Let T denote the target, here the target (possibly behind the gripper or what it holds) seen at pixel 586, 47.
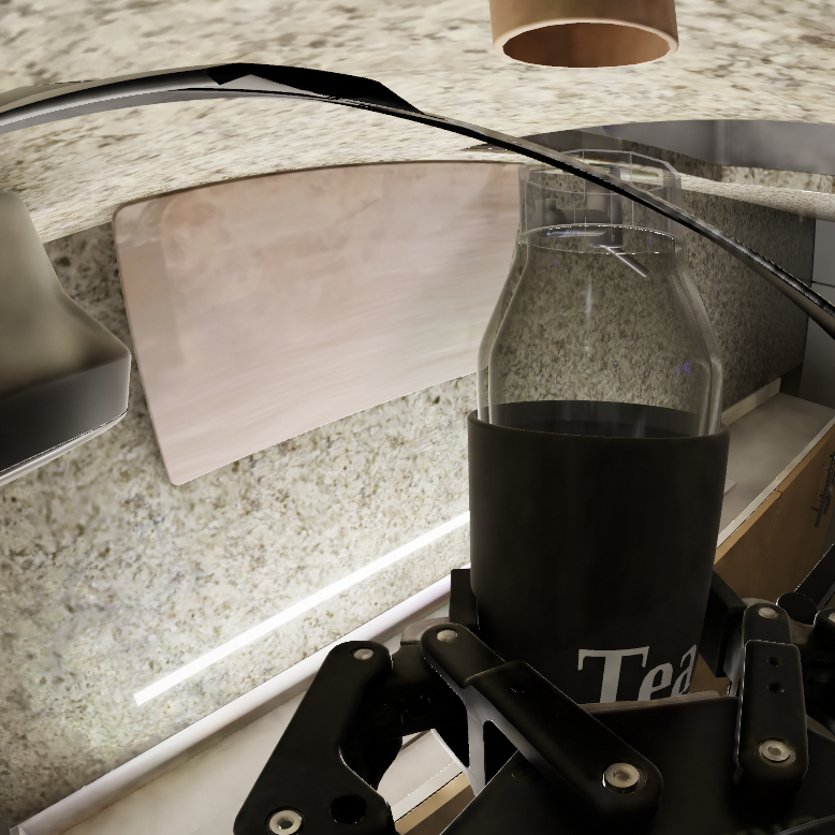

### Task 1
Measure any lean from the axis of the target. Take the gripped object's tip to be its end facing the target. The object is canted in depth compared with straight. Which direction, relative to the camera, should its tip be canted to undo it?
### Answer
Toward the camera

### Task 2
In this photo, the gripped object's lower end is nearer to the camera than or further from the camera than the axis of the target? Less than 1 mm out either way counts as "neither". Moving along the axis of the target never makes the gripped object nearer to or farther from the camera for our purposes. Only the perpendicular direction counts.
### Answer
Nearer

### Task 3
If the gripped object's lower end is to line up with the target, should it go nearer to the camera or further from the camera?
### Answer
Further

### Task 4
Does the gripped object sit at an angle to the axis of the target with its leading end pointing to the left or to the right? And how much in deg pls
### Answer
Right, 1°

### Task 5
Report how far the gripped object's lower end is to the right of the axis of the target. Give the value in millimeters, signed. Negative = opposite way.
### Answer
1

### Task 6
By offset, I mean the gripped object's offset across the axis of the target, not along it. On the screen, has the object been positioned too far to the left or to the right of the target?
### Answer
It has been positioned too far to the right.
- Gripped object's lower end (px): (598, 174)
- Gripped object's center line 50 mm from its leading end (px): (600, 365)
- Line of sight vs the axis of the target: 72°
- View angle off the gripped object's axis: 73°
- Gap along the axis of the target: 37 mm
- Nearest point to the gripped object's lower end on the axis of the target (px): (595, 175)
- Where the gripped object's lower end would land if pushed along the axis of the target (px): (589, 43)
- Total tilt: 13°
